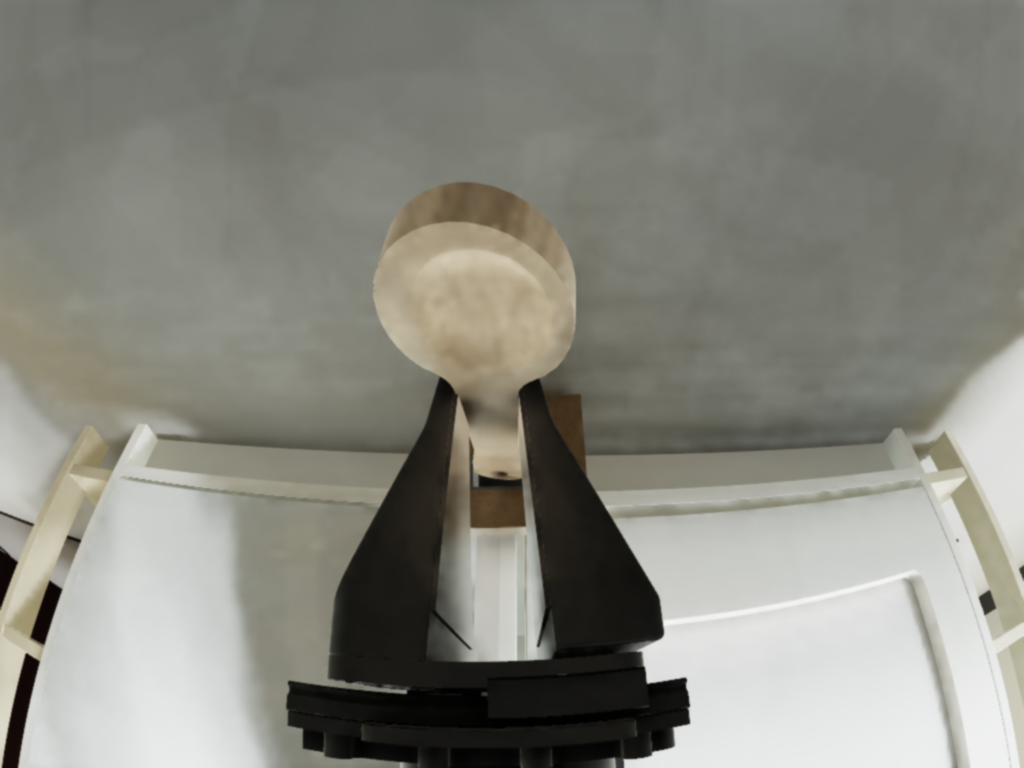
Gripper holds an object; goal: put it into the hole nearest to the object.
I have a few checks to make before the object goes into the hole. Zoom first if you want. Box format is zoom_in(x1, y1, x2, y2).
zoom_in(440, 420, 550, 530)
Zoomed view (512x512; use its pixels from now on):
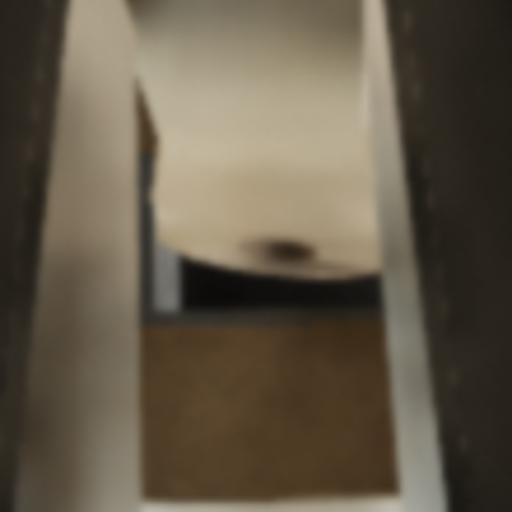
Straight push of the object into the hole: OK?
No. Roll the object 6 degrees counterclockwise, as seen from its tail end. Then slide it straight in.
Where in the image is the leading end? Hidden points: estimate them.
(287, 233)
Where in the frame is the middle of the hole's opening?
(295, 236)
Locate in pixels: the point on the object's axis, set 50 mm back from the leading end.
(258, 64)
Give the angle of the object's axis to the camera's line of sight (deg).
14 degrees
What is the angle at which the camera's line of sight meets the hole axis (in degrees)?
13 degrees
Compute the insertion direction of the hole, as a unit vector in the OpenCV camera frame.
[0.01, 0.40, 0.92]
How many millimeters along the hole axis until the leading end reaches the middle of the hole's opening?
Can't tell exactly when looking along the axis: probably 0 to 21 mm. A look from the side would settle it.
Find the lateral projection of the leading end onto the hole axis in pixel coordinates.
(294, 224)
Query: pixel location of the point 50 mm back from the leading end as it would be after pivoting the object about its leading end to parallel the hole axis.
(266, 69)
